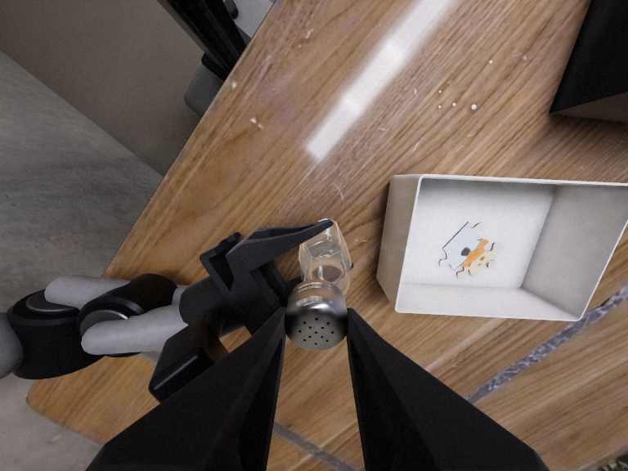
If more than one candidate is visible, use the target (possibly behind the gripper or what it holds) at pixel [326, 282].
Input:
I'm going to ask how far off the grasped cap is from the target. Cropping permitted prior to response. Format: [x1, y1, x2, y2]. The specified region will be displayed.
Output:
[250, 250, 370, 370]
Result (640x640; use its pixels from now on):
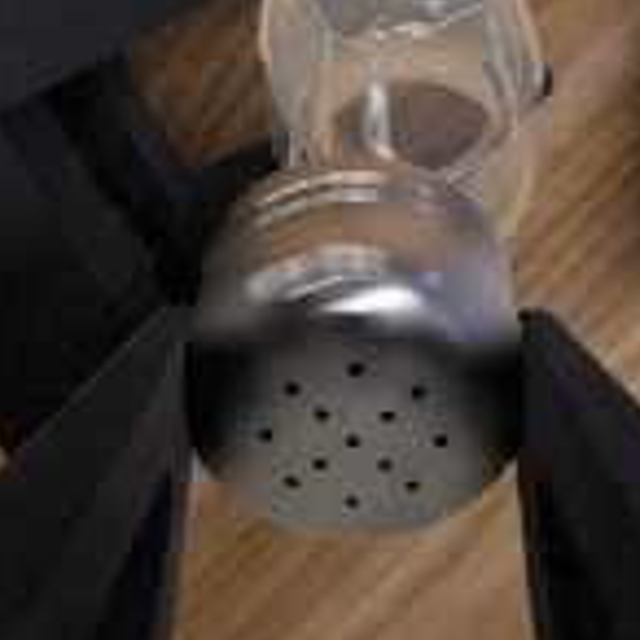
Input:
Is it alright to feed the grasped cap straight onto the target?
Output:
Not yet. Tilt the grasped cap's rear end 6 degrees nearer to the camera, pivoting on its leading end. Shift the grasped cap 6.8 mm to the right and 4.5 mm nearer to the camera. Then slide it straight on.
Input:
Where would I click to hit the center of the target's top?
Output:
(411, 173)
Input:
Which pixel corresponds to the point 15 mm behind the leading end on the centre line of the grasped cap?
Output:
(354, 389)
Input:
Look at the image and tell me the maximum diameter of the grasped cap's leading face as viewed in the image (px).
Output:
305
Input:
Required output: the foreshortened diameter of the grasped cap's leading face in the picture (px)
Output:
245
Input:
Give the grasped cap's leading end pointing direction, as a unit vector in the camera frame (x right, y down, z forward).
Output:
[0.02, -0.37, 0.93]
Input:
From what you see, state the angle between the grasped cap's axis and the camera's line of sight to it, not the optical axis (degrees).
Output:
40
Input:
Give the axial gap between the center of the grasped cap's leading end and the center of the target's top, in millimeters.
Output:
15.5
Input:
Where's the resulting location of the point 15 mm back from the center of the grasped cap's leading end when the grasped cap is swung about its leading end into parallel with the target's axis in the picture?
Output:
(354, 376)
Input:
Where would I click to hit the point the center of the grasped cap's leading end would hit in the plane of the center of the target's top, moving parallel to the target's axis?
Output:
(356, 208)
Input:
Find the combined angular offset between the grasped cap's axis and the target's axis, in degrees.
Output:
6
